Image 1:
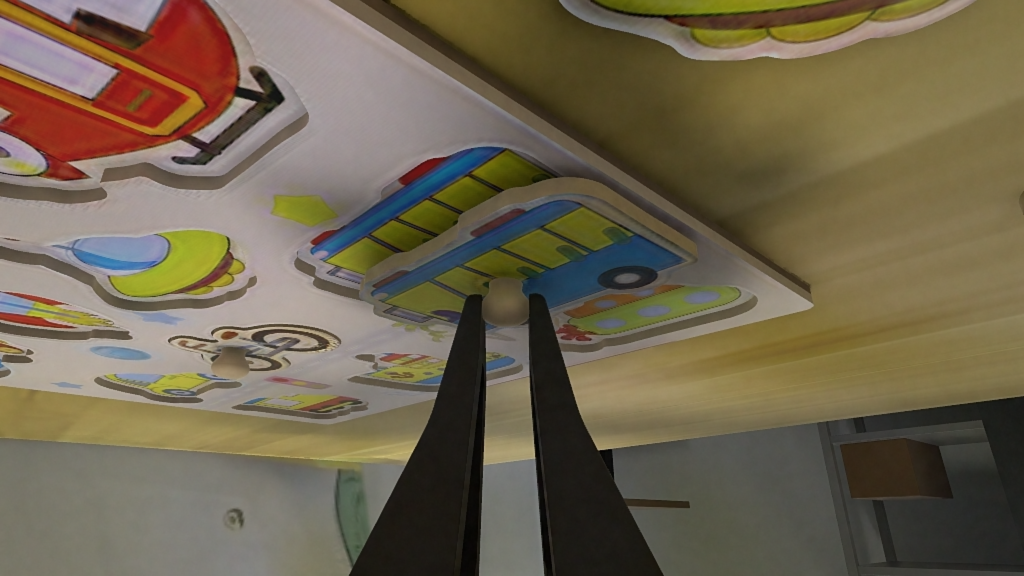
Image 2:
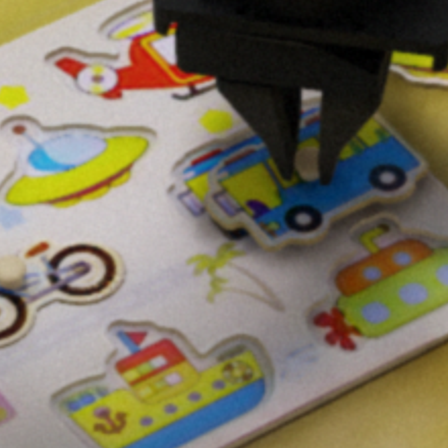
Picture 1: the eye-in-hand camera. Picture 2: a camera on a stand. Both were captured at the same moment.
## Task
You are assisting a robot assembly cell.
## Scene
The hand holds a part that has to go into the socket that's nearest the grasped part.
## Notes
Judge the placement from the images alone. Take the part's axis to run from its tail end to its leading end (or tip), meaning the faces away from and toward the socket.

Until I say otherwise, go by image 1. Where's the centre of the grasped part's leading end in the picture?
(507, 273)
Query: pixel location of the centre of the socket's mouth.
(446, 255)
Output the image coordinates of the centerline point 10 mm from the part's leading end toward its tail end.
(507, 312)
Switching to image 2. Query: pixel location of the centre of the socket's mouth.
(275, 170)
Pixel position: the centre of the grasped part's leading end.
(310, 181)
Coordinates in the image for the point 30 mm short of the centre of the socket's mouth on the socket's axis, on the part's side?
(275, 113)
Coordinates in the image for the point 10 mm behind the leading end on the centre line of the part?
(310, 163)
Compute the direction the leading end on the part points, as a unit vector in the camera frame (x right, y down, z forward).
[0.05, 0.70, 0.71]
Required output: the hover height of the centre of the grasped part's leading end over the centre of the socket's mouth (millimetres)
2
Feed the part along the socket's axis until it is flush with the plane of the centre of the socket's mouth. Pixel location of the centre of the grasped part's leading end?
(310, 186)
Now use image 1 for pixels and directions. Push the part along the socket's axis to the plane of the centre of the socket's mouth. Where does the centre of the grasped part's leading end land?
(507, 264)
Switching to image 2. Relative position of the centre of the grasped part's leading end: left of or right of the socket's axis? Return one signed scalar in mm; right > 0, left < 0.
13
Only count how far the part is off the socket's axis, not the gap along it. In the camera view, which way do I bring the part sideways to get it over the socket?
To the left
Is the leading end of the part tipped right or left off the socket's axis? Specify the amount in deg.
0°
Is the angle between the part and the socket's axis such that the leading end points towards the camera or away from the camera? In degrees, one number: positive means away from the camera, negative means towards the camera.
0
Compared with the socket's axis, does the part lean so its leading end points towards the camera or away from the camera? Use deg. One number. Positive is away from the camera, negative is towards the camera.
0
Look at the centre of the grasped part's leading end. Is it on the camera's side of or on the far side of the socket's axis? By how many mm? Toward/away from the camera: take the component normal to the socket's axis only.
8 mm to the camera's side
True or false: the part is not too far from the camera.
True
